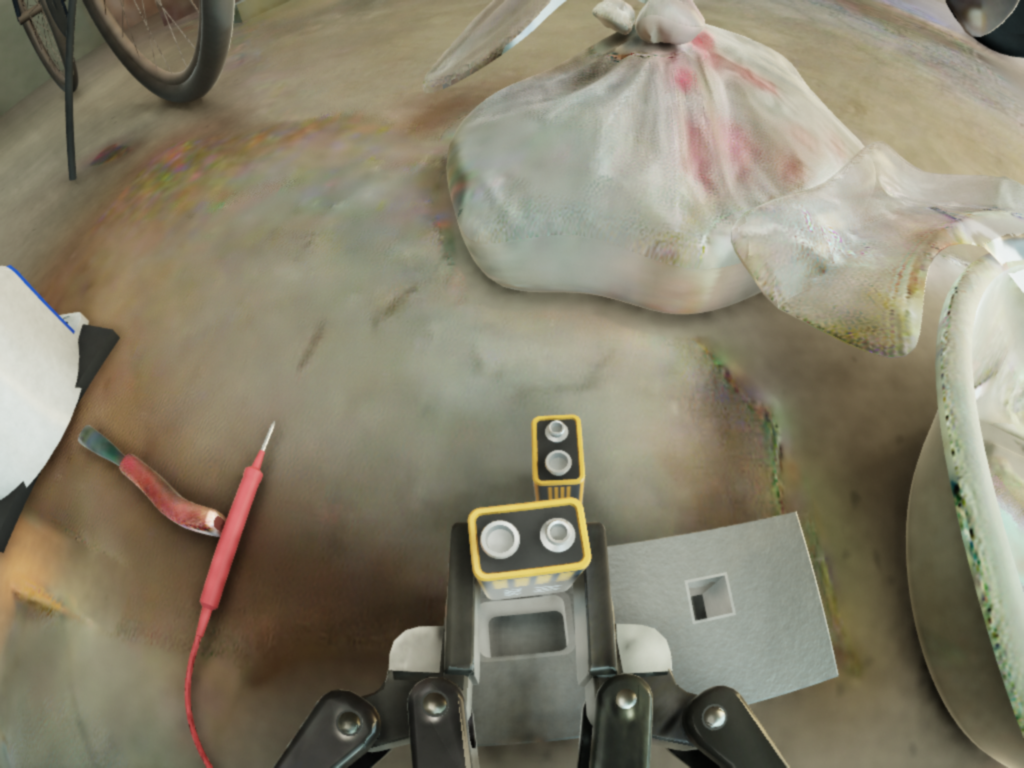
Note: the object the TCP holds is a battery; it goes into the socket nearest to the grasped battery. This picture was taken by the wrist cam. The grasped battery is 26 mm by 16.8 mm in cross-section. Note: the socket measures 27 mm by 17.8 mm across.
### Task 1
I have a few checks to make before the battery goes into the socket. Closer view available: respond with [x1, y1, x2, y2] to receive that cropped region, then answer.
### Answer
[350, 440, 650, 740]
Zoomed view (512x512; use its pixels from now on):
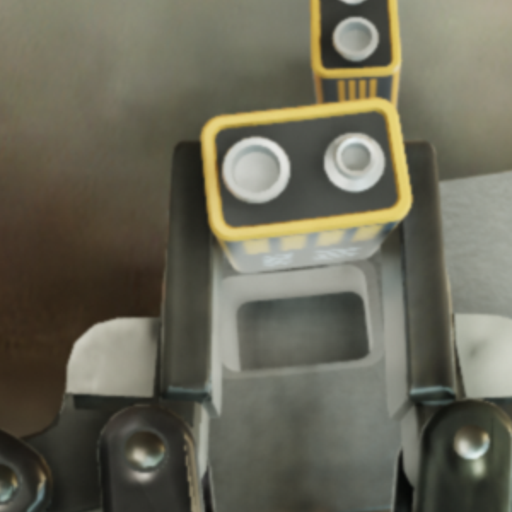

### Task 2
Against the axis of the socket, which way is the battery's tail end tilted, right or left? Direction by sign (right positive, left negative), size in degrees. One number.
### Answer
4

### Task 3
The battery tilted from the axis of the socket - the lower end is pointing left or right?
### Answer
Left

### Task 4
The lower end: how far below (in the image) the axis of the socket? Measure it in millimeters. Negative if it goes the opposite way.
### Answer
-16.5

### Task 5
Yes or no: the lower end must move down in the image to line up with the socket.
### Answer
Yes

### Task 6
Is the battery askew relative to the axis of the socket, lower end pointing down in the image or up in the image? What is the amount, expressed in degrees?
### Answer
Up, 6°

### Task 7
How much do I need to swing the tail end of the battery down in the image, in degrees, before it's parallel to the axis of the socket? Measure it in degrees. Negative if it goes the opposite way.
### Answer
-6

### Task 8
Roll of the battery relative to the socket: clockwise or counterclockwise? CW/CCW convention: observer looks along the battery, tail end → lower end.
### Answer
Counterclockwise

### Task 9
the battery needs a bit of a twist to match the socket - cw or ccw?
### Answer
cw

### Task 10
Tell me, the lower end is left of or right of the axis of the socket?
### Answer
Right

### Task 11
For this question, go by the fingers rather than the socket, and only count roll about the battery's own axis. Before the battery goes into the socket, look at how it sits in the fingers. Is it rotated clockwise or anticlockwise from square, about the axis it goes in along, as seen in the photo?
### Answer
It's rotated anticlockwise from square.

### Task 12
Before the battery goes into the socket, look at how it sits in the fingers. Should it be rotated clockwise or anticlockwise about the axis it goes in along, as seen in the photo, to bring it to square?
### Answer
It should be rotated clockwise.

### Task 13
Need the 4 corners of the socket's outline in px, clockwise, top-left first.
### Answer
(215, 277), (363, 262), (374, 357), (221, 372)

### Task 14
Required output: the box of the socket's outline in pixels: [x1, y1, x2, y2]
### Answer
[215, 262, 374, 372]

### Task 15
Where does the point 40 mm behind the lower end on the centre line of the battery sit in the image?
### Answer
(304, 175)

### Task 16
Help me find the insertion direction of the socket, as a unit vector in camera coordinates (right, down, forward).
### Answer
[0.08, 0.57, 0.82]

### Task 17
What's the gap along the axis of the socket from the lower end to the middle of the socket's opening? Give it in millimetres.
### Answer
Unclear when looking along the axis: roughly 5 to 22 mm. A look from the side would help.

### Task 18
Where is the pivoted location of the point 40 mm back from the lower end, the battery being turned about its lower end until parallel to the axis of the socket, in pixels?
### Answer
(282, 147)

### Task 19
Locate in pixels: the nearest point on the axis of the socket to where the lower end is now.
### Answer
(290, 312)

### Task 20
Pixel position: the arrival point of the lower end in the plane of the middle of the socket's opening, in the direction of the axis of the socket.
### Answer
(302, 230)
